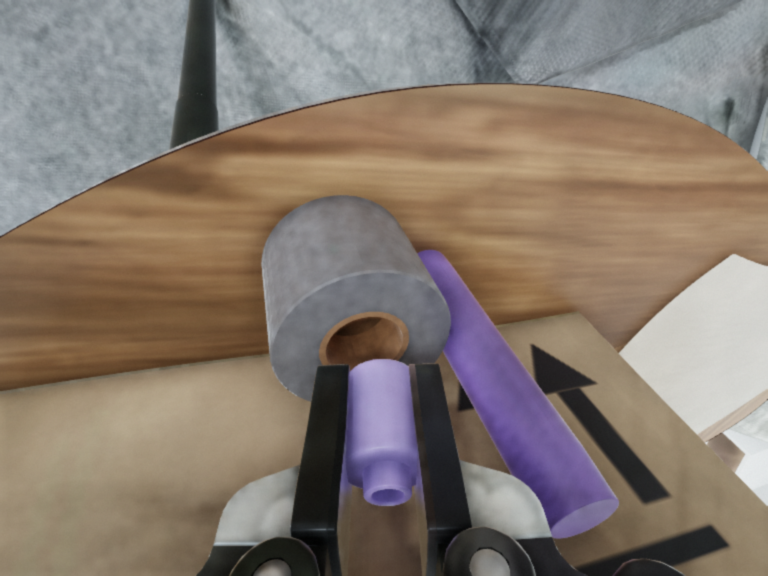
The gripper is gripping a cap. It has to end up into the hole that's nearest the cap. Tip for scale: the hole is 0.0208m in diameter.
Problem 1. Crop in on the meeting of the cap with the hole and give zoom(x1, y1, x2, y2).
zoom(190, 230, 510, 550)
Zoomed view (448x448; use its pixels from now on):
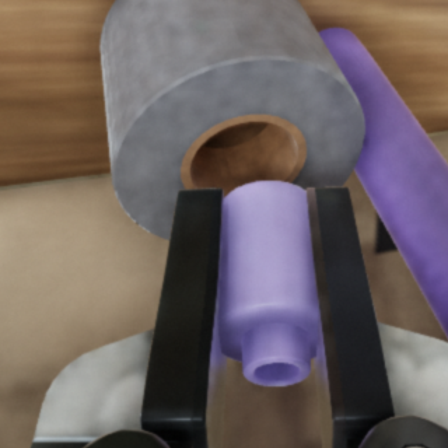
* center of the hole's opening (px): [245, 163]
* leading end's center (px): [267, 209]
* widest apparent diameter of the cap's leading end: 98 px
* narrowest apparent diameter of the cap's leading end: 59 px
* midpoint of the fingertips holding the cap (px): [266, 233]
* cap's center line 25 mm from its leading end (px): [273, 367]
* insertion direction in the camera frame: [-0.27, -0.60, 0.76]
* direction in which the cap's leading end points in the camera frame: [-0.03, -0.67, 0.74]
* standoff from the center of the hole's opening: 16.2 mm
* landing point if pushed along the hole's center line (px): [244, 141]
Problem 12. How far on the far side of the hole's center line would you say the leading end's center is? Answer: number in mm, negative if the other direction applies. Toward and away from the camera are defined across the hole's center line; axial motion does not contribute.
-5.6
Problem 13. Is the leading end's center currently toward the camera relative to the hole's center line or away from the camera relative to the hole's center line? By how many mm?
toward, 5.6 mm
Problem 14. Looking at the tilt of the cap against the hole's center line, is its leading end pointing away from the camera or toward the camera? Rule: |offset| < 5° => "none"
none
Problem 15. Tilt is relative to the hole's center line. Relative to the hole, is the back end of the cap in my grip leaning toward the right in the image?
No
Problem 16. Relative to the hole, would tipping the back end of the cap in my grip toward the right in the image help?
Yes
